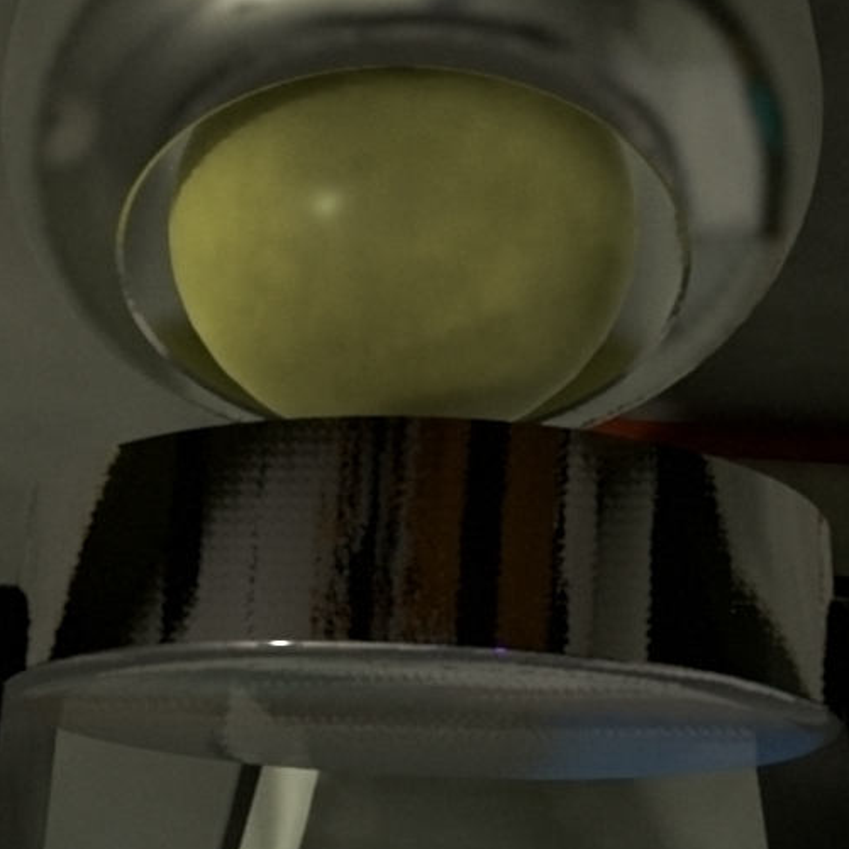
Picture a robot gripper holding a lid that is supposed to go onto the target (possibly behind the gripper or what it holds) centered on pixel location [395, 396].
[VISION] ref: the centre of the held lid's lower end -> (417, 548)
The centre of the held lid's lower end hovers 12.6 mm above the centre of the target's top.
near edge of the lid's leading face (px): (425, 416)
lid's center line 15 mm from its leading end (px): (411, 735)
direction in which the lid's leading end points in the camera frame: [0.05, -0.95, 0.32]
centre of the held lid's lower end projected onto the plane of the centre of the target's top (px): (420, 421)
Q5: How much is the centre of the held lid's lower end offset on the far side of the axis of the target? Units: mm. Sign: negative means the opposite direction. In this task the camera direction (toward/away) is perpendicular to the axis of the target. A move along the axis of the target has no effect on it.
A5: 3.6
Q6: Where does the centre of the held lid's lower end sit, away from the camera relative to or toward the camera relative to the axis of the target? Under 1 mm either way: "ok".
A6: away
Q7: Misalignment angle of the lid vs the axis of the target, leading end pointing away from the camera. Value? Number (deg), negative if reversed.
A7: -15
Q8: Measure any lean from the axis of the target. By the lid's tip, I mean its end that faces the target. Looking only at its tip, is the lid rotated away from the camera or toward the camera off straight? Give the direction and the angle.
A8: Toward the camera, 15°
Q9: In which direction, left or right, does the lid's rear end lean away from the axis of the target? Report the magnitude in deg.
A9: 0°
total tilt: 15°
